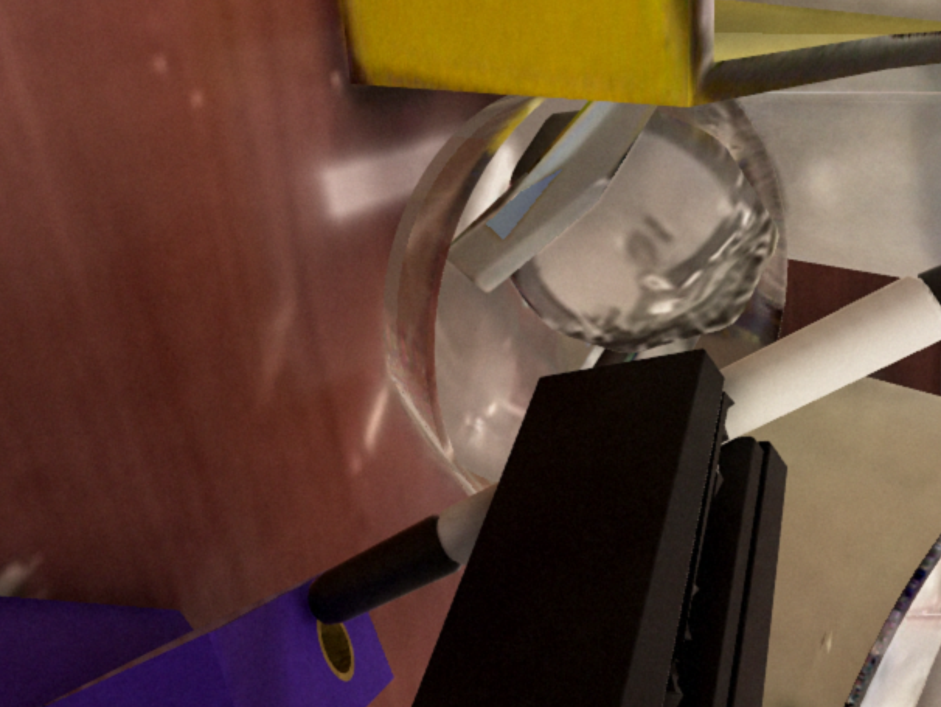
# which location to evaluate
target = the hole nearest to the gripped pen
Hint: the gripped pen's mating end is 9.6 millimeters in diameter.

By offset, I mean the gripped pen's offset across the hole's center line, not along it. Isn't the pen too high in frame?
Yes
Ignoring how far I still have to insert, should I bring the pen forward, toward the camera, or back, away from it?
I should bring it back.
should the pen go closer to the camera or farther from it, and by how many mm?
farther from the camera, 5.2 mm
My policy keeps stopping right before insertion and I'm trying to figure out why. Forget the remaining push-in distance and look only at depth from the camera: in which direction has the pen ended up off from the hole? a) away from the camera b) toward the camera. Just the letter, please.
b
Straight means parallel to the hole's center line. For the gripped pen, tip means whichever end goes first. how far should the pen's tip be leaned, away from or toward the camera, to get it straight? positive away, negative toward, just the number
-10°
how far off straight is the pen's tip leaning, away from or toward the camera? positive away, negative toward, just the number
+10°
